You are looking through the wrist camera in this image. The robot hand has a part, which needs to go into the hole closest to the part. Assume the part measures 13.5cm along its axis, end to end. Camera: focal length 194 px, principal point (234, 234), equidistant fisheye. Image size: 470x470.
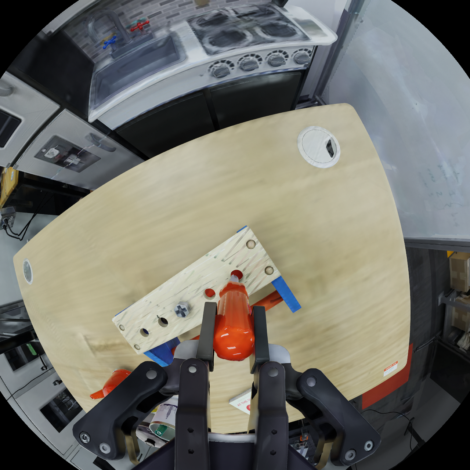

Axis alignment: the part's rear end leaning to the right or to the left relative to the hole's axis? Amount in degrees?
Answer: 4 deg right

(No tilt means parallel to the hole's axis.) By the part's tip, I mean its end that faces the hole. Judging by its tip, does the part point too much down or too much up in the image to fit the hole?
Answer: up

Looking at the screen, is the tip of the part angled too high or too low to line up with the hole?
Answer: Too high
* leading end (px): (233, 276)
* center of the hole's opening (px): (236, 275)
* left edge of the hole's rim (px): (230, 275)
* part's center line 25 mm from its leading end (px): (233, 283)
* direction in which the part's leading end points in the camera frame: [-0.01, -0.07, 1.00]
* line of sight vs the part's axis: 16 deg
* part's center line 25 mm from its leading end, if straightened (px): (232, 282)
